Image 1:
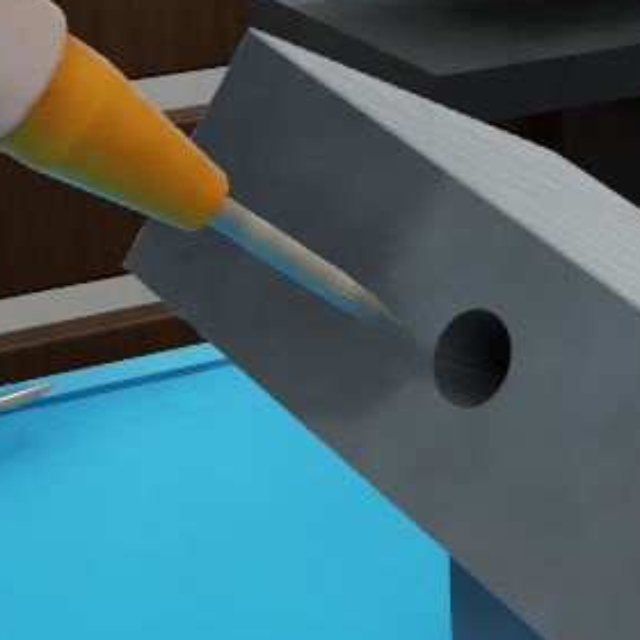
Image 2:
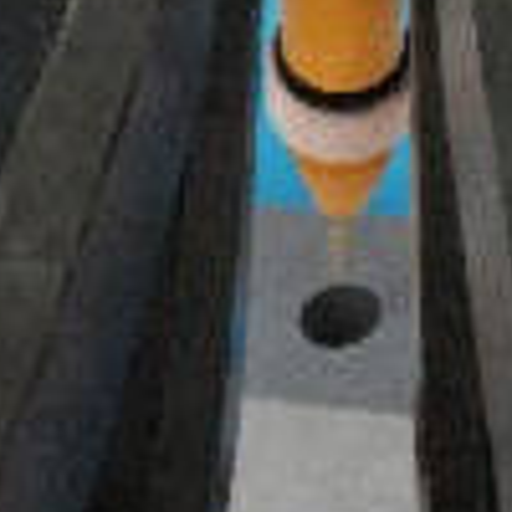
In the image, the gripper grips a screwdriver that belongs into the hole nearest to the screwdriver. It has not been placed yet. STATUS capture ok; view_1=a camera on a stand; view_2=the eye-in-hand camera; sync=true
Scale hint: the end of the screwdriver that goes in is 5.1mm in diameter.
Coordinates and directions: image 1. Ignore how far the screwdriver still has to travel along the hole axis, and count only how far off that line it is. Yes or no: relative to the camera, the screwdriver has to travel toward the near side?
Yes
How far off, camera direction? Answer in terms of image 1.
1.6 mm too far from the camera.
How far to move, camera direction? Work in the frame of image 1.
1.6 mm toward the camera.
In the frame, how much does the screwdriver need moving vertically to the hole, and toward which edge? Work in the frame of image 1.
0.7 mm, toward the bottom edge
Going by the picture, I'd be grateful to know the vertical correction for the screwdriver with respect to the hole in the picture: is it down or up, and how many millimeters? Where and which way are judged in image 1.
Down, 0.7 mm
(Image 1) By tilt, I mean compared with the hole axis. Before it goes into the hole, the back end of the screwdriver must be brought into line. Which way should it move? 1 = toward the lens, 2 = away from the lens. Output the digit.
1
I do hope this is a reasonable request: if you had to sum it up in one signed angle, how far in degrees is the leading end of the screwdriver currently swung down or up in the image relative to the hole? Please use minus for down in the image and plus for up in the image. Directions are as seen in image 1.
-14°
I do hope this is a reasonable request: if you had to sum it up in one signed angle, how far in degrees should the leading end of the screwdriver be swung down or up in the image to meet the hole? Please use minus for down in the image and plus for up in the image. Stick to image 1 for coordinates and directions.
+14°
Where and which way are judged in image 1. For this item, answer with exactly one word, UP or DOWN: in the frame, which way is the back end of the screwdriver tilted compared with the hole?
UP
